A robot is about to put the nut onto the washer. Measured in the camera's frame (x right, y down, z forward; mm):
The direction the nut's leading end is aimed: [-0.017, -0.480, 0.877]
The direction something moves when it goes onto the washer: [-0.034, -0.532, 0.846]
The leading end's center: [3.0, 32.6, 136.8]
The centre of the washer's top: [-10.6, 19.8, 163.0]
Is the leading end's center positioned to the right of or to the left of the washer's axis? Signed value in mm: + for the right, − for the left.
13
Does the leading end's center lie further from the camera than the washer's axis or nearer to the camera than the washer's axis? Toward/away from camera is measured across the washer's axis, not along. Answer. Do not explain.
Nearer
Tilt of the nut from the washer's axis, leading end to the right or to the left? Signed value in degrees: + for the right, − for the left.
1
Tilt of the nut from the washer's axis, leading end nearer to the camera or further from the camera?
Further
